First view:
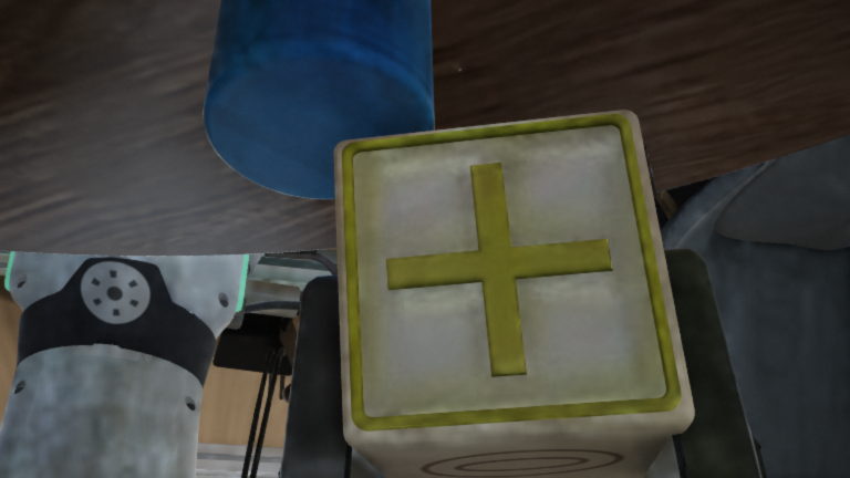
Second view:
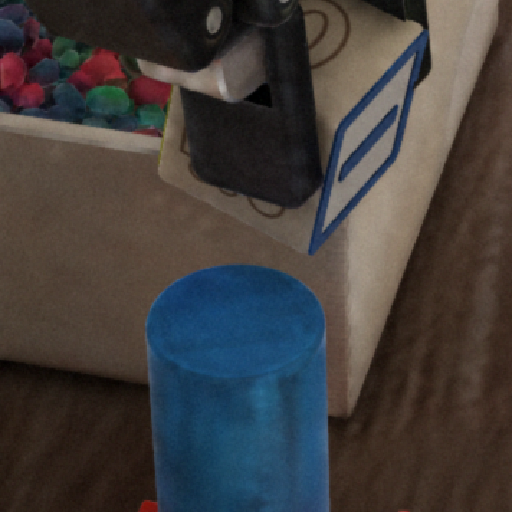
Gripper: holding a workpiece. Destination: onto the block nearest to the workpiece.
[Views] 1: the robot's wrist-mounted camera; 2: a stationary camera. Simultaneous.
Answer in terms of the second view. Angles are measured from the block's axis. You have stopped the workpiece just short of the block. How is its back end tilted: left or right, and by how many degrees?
Right, 7°
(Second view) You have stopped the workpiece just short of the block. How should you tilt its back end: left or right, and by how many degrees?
Left, 7°
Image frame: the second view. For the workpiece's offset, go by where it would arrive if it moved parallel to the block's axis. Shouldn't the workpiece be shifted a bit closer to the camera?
Yes
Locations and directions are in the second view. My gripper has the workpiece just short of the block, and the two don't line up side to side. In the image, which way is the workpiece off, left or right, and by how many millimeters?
Right, 8 mm
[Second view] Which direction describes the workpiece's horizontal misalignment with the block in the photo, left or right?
Right
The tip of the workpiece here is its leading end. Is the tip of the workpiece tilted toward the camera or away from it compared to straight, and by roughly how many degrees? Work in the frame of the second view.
Away from the camera, 5°
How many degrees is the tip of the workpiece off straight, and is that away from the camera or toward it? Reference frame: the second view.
5°, away from the camera
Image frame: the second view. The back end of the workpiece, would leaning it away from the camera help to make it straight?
Yes
